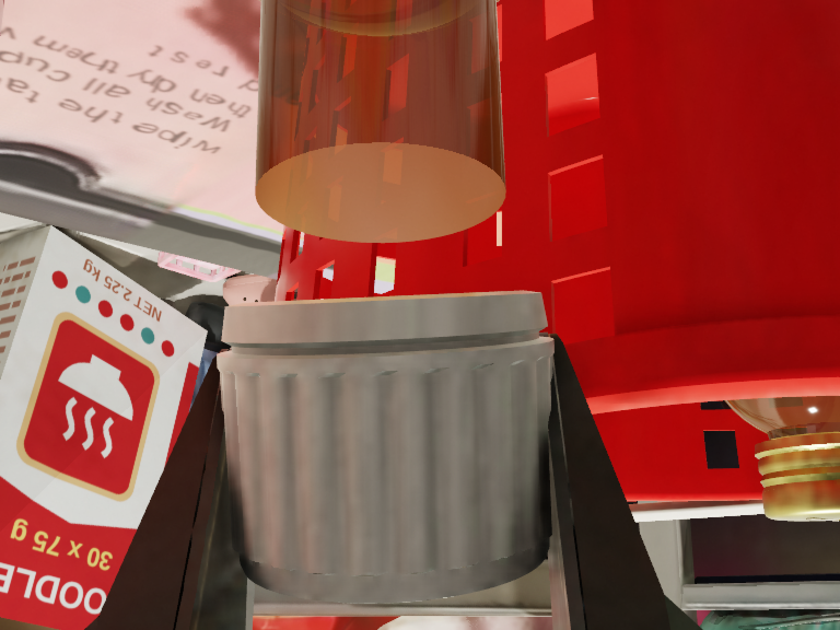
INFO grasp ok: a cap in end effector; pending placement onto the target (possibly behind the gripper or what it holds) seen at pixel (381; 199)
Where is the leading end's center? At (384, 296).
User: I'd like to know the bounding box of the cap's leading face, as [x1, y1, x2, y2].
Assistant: [223, 289, 542, 303]

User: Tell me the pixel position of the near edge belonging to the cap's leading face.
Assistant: (386, 296)

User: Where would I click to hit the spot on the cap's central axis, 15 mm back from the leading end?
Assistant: (391, 448)

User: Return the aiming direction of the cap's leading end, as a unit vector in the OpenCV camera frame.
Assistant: [-0.04, -1.00, -0.02]

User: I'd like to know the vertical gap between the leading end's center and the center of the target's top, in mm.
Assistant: 9

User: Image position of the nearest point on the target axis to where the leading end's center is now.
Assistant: (382, 283)

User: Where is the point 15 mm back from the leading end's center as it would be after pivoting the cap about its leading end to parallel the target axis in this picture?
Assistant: (385, 449)

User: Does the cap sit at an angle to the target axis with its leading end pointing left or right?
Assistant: Left

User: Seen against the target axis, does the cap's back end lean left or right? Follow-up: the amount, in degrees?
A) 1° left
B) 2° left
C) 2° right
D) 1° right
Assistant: C

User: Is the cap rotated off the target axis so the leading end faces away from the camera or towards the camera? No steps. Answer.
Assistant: Towards

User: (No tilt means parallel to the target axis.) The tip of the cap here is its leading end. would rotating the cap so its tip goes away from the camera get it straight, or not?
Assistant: yes

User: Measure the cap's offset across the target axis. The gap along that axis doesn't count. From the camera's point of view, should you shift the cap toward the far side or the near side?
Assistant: The near side

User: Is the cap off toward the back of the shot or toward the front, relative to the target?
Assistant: Toward the back
